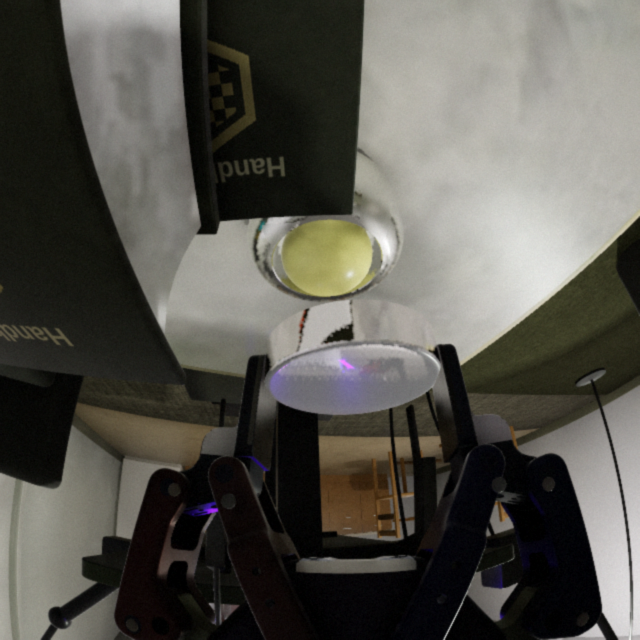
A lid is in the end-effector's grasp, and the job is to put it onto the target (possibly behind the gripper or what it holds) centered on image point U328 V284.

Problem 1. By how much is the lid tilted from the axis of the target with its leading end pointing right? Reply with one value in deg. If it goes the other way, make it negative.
1
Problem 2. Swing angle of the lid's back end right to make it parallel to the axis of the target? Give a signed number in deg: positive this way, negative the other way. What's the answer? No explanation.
1
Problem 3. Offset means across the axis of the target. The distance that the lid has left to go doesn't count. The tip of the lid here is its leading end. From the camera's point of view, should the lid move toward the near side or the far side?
Toward the near side.
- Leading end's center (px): x=351, y=351
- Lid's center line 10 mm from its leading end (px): x=353, y=375
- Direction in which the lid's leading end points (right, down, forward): [-0.03, -0.82, 0.57]
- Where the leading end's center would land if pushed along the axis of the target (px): x=344, y=286
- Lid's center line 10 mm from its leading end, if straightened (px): x=353, y=375
